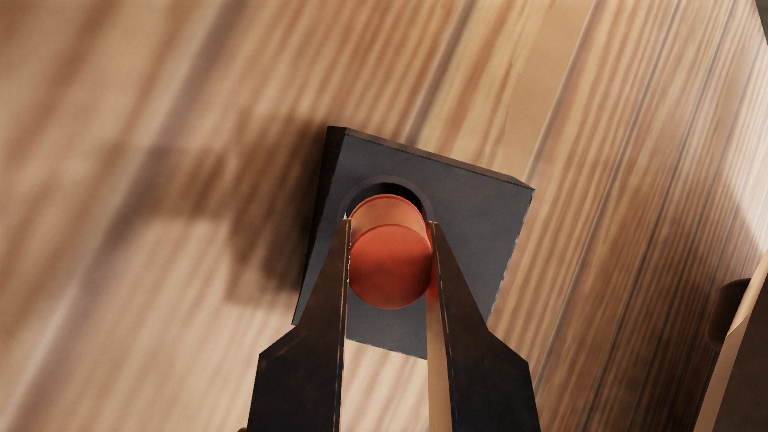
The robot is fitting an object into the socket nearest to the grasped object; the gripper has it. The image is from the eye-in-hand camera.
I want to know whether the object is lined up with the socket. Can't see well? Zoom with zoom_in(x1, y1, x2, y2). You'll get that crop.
zoom_in(300, 140, 450, 290)
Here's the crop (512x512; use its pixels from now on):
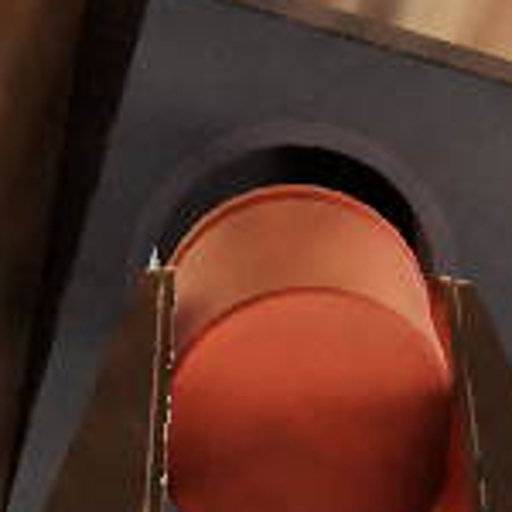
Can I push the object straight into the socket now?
Yes. It's lined up and straight, so slide it straight in.
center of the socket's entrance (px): (292, 286)
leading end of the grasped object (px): (292, 315)
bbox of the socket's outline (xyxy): [149, 145, 435, 422]
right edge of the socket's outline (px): (435, 285)
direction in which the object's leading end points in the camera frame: [-0.03, -0.24, 0.97]
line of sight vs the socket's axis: 13°
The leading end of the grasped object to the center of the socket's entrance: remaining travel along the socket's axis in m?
Unclear when looking along the axis: probably 0.0050 to 0.0190 m. A side view would help.
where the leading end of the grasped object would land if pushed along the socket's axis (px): (288, 285)
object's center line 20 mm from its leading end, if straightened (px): (305, 405)
